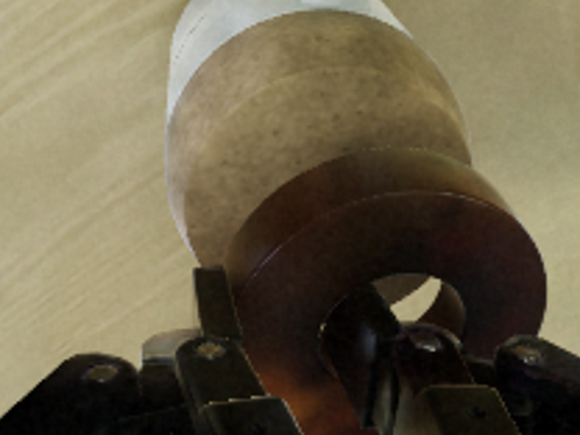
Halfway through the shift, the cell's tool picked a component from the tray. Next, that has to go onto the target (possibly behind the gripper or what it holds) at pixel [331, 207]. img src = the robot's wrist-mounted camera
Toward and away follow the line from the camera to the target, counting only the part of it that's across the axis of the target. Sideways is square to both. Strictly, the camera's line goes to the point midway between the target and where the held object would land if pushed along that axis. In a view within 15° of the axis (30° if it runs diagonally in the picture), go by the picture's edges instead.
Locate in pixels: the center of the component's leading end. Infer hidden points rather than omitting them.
[373, 285]
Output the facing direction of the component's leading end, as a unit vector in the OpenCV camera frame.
[-0.09, -0.63, 0.77]
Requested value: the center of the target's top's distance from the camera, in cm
19.2 cm
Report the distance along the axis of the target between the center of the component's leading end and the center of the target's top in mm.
19.6 mm
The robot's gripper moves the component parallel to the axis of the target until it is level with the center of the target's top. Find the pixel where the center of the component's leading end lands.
[358, 242]
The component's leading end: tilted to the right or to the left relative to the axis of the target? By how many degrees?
left, 2°
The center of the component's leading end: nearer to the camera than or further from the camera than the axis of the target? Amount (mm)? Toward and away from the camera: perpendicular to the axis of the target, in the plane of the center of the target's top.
further, 12.8 mm
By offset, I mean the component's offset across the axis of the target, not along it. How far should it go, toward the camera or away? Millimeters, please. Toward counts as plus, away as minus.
+12.8 mm
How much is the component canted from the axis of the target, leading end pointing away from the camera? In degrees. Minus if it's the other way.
-3
